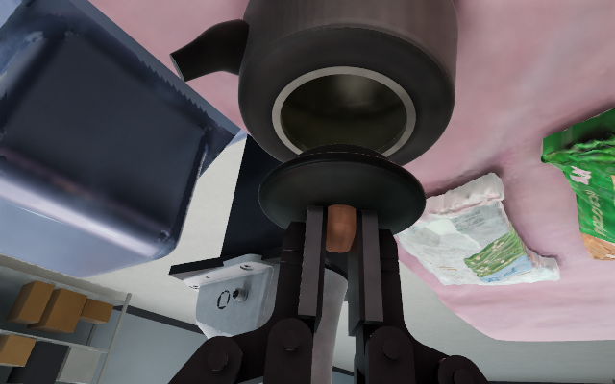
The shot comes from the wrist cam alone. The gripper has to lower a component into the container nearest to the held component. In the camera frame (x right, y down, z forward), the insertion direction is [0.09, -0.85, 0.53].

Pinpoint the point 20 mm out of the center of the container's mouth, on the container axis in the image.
(340, 163)
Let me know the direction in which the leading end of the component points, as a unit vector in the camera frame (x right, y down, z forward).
[0.08, -0.85, 0.53]
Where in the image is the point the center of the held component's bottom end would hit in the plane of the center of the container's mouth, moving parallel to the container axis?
(343, 129)
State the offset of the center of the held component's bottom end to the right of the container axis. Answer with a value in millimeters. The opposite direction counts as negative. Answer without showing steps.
1
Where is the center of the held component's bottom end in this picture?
(341, 178)
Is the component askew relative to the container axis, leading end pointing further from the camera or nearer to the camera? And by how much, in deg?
0.0°
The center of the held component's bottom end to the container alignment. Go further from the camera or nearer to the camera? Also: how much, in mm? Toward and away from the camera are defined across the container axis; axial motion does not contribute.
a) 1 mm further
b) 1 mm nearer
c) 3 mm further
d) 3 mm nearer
d
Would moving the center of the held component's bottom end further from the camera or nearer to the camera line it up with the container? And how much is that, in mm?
Nearer, 3 mm
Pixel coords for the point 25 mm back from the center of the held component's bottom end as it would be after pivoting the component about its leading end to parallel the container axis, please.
(338, 238)
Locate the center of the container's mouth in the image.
(342, 124)
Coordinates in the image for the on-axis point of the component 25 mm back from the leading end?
(338, 238)
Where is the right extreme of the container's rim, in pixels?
(406, 126)
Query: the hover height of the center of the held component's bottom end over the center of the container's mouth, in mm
25 mm
